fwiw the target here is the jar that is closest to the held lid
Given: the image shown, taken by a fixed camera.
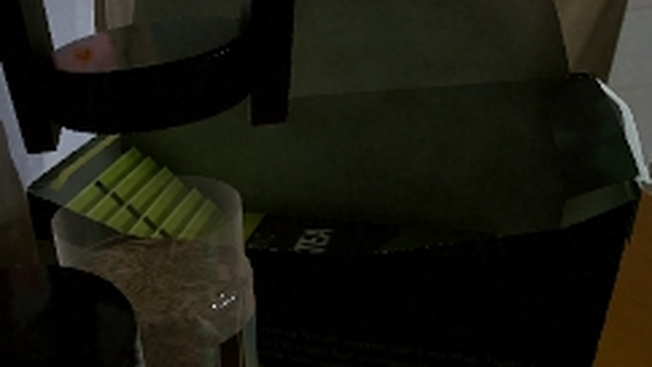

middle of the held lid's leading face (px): [146, 98]
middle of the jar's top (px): [149, 268]
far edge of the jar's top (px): [146, 228]
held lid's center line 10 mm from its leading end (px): [143, 54]
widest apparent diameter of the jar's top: 192 px
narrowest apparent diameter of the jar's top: 91 px
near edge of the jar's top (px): [154, 320]
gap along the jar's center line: 32.7 mm
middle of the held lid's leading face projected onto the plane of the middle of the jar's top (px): [161, 225]
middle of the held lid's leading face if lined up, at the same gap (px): [132, 126]

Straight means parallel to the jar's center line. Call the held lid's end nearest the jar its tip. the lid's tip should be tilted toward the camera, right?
yes

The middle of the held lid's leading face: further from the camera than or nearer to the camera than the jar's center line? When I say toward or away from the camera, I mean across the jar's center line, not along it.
further

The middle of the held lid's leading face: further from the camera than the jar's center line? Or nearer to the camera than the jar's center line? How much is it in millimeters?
22.1 mm further
